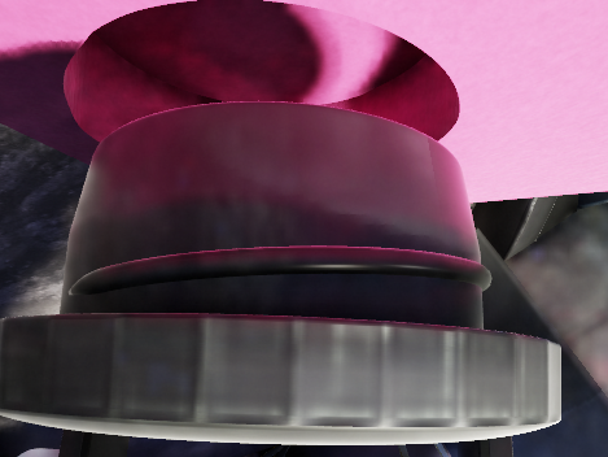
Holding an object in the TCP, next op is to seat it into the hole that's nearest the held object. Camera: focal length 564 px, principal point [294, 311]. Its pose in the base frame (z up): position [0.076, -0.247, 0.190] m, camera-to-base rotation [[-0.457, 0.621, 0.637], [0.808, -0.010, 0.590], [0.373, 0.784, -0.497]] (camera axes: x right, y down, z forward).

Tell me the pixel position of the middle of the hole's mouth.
[260, 125]

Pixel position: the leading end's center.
[279, 185]

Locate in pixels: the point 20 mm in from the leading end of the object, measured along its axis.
[275, 293]

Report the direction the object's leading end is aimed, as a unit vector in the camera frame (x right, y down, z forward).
[0.03, -0.99, 0.12]

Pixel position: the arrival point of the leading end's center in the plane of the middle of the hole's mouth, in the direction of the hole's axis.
[282, 113]

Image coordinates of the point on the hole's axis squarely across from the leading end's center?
[257, 193]

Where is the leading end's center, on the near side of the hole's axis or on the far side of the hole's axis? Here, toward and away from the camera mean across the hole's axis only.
Near side

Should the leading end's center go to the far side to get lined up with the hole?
Yes

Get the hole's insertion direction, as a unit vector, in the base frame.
[-0.57, 0.11, -0.82]

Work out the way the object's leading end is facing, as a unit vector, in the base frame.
[-0.56, 0.11, -0.82]

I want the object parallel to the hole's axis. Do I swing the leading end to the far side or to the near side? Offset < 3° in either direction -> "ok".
ok

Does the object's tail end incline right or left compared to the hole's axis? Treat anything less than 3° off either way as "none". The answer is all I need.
none

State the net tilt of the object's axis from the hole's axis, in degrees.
1°
